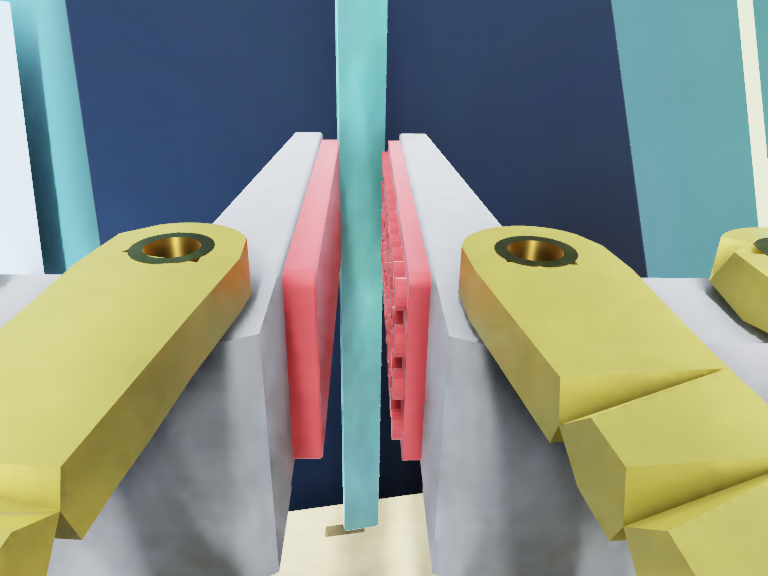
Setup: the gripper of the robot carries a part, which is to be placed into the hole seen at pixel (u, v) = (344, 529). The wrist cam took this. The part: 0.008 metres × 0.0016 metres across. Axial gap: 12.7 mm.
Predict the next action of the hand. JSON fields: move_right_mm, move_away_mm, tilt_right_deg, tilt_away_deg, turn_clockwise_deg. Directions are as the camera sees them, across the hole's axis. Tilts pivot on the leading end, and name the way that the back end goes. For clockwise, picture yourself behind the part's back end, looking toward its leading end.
{"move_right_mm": -4.0, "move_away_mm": 15.3, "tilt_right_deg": -7, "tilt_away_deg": 8, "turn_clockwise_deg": 10}
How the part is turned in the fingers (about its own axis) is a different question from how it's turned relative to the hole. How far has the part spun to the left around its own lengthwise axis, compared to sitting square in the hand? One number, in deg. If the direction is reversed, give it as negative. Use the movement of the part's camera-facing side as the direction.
-11.1
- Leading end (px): (360, 526)
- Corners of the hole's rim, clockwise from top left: (325, 526), (364, 521), (364, 531), (324, 537)
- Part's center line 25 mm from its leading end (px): (360, 441)
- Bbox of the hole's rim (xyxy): [324, 521, 364, 537]
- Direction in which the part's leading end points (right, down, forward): [-0.02, 0.90, 0.44]
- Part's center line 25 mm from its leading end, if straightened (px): (344, 434)
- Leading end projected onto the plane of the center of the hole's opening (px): (368, 568)
